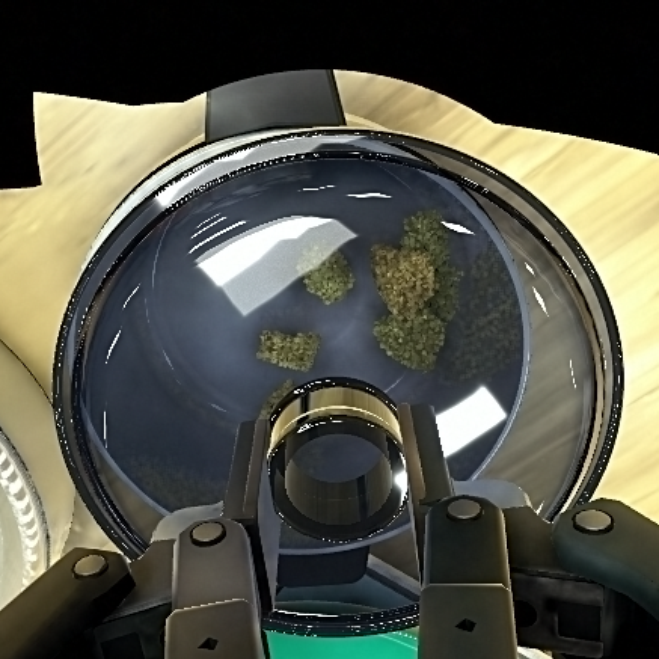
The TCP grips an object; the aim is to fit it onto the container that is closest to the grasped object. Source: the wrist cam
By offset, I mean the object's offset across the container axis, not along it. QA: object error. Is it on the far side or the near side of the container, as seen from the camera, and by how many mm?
Near side, 8 mm

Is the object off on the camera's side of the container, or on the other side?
the camera's side

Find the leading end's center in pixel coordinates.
(334, 413)

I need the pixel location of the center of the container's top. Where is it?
(297, 367)

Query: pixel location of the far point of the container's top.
(305, 556)

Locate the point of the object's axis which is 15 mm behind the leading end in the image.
(336, 448)

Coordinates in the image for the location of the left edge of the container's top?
(66, 375)

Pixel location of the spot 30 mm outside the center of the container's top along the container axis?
(296, 421)

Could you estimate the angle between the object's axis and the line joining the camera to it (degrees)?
28

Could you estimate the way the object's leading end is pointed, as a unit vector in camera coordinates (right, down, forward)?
[0.03, -0.44, 0.90]

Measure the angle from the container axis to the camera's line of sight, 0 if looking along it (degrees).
25

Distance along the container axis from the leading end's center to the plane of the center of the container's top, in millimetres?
41 mm

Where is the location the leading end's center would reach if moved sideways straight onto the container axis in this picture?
(296, 445)
